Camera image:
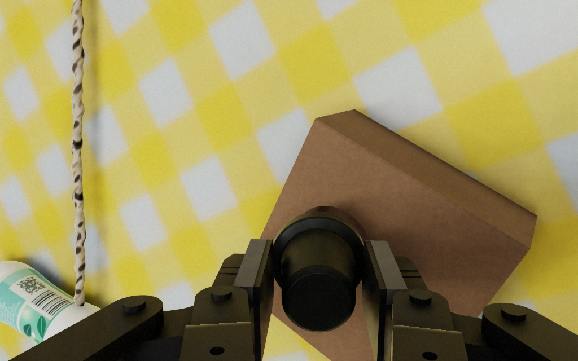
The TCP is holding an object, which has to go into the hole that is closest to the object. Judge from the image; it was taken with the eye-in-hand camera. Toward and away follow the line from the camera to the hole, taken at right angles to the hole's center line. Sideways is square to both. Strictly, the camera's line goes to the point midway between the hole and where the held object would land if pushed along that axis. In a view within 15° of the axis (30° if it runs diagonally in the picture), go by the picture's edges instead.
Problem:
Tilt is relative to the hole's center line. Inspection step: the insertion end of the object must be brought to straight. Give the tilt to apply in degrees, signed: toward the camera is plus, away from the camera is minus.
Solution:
19°
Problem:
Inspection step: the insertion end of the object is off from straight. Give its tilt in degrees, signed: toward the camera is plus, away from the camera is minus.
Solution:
-19°
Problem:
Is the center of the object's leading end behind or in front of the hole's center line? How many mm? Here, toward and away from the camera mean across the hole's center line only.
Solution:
in front, 6 mm
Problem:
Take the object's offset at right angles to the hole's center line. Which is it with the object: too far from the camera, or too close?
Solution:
Too close to the camera, 6 mm.
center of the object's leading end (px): [318, 254]
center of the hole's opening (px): [329, 247]
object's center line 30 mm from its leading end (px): [318, 296]
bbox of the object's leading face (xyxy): [272, 210, 364, 295]
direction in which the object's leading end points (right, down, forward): [0.05, -0.25, 0.97]
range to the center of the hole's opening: 18.7 cm
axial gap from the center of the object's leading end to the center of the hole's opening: 19 mm
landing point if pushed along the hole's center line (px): [340, 237]
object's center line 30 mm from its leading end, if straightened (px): [272, 289]
